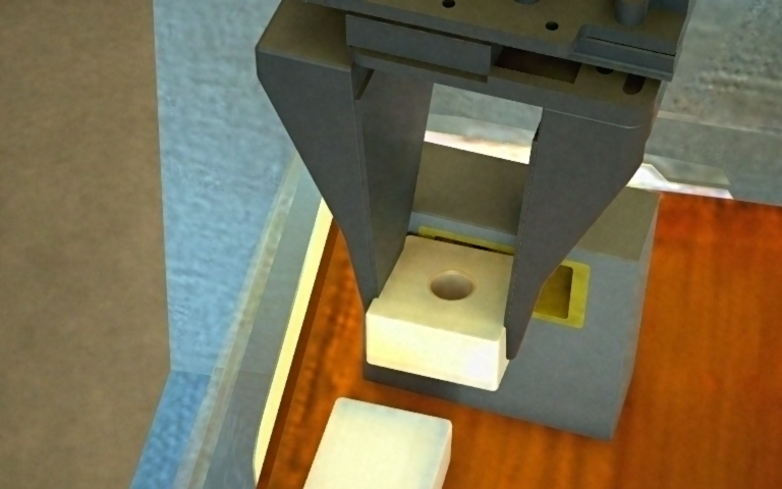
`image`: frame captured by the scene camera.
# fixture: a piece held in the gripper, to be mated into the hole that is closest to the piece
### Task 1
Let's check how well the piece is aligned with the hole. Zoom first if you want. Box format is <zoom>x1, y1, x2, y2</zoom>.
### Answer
<zoom>290, 100, 650, 460</zoom>
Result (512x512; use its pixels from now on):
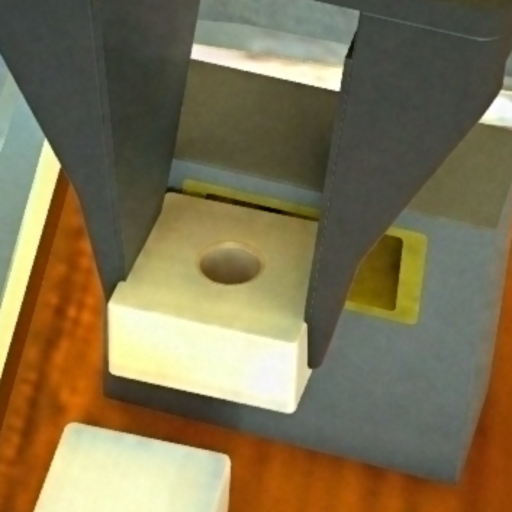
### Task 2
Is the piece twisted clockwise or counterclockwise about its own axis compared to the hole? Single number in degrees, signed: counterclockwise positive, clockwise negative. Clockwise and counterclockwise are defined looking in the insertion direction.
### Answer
3
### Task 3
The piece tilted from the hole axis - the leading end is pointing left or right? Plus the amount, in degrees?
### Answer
Right, 2°
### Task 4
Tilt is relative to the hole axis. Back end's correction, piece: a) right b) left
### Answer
a
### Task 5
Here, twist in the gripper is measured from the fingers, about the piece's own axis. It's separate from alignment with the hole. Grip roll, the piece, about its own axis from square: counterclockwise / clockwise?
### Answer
Counterclockwise
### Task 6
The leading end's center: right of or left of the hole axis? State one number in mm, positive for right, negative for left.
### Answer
-7.5
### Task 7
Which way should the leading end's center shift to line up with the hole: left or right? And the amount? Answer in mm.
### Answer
Right, 7.5 mm
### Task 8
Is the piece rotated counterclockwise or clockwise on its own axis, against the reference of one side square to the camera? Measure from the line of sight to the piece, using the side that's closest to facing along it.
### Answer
Counterclockwise
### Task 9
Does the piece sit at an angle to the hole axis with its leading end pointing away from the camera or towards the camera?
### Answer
Away
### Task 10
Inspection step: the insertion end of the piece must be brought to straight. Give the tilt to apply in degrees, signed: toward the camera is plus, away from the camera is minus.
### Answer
5°
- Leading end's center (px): (255, 242)
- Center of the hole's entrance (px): (300, 252)
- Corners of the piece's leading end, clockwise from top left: (165, 188), (348, 226), (344, 296), (165, 258)
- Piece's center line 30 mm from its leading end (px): (200, 360)
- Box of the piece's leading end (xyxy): [165, 188, 348, 296]
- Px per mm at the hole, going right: 6.2
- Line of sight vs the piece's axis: 42°
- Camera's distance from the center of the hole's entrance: 43.8 cm
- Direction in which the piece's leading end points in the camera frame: [0.31, -0.60, 0.74]
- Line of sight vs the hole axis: 47°
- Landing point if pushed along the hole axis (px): (257, 236)
